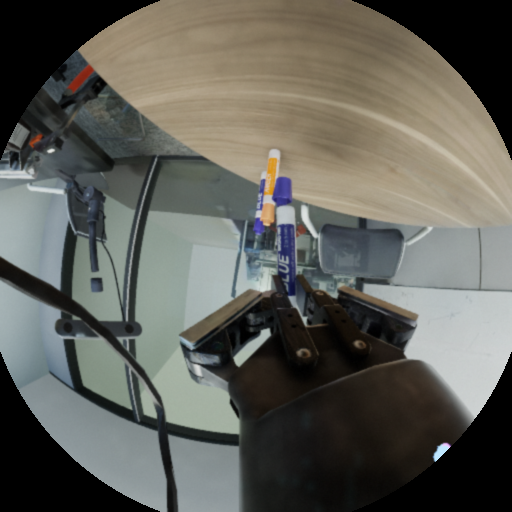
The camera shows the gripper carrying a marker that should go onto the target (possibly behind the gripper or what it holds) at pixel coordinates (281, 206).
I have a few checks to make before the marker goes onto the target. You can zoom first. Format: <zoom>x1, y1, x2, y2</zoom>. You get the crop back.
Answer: <zoom>230, 190, 330, 290</zoom>
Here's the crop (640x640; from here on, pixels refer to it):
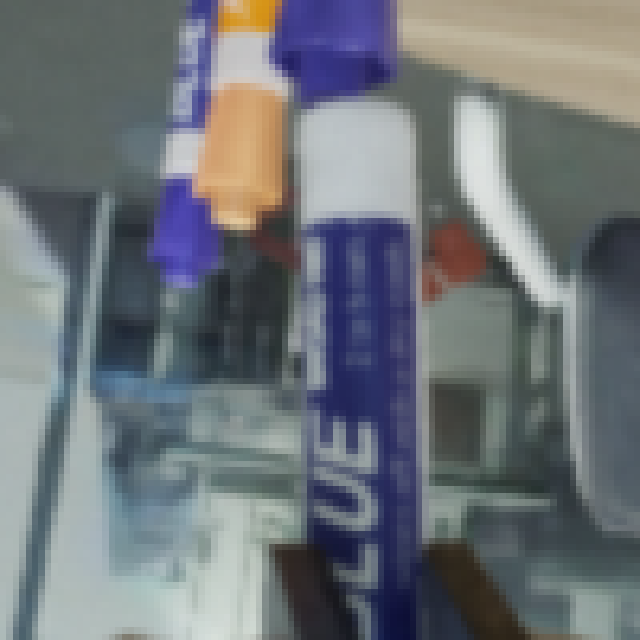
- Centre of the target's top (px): (329, 104)
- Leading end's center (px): (354, 120)
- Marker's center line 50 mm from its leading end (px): (365, 457)
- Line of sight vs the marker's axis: 68°
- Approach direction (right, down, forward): [0.13, -0.99, 0.08]
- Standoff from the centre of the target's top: 2.2 mm
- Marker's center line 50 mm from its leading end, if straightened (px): (319, 455)
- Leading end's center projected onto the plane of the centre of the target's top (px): (356, 106)
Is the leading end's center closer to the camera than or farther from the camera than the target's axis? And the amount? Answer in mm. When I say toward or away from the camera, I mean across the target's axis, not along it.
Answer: Hard to tell from this view: somewhere between 4.0 mm closer and 7.0 mm farther. I'd look again from closer, or from another side.
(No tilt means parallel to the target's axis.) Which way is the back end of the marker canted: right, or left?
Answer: It's canted right.
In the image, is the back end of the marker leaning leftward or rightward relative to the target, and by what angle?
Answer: Rightward, 7°
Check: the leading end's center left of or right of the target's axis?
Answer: Right
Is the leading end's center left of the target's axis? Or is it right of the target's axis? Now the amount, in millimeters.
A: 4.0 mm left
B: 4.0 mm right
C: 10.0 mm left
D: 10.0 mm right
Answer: B
